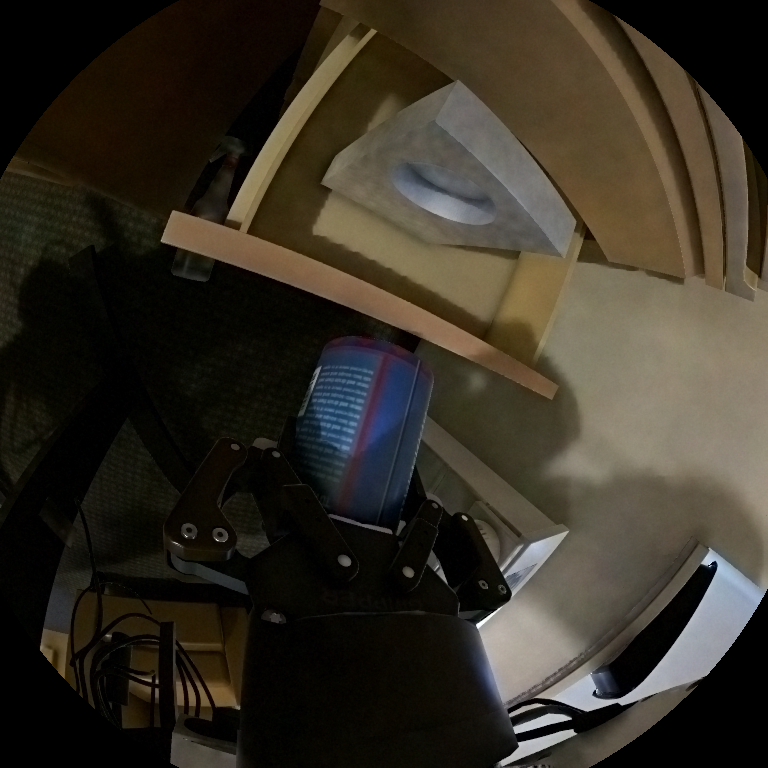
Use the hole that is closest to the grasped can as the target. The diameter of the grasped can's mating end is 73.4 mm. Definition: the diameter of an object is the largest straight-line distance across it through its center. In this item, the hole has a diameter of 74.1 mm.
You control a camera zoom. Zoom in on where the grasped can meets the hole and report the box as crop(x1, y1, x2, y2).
crop(150, 150, 620, 620)
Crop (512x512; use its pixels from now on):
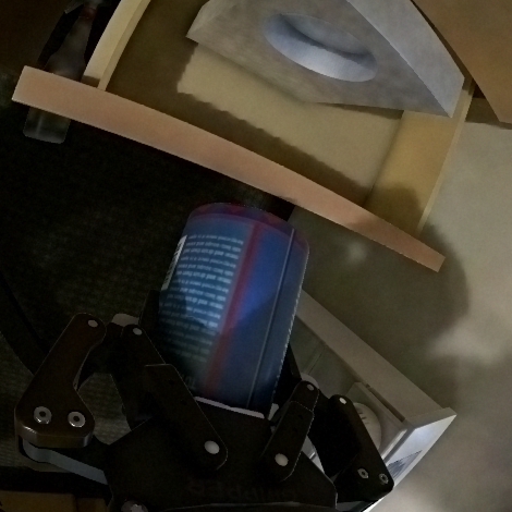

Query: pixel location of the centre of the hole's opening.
(319, 50)

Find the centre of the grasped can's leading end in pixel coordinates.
(248, 237)

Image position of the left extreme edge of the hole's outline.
(261, 27)

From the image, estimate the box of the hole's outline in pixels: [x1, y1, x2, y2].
[261, 13, 377, 81]

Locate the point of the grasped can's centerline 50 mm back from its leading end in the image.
(223, 318)

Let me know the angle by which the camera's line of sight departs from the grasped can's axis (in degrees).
65.1°

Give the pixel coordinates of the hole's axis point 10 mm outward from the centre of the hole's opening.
(313, 63)

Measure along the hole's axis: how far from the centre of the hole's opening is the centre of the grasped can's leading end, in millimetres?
122.0 mm

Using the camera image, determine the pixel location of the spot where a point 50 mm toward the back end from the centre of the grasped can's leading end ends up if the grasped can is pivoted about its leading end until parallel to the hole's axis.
(217, 309)

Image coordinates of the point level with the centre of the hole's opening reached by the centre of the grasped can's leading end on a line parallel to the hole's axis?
(328, 54)

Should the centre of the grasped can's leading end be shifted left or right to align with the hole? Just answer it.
left

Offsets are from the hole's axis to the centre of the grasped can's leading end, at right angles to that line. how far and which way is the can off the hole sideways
6.5 mm right

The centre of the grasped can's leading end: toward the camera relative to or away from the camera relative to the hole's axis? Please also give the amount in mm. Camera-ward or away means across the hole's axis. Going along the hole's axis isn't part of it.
away, 0.6 mm

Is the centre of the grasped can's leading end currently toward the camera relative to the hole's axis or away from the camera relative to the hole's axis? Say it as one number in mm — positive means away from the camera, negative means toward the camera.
0.6

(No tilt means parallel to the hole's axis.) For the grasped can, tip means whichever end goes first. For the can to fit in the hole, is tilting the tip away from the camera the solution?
No

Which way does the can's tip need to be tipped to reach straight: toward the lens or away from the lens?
Toward the lens, by 34.9°.

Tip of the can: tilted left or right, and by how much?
Left by 5.1°
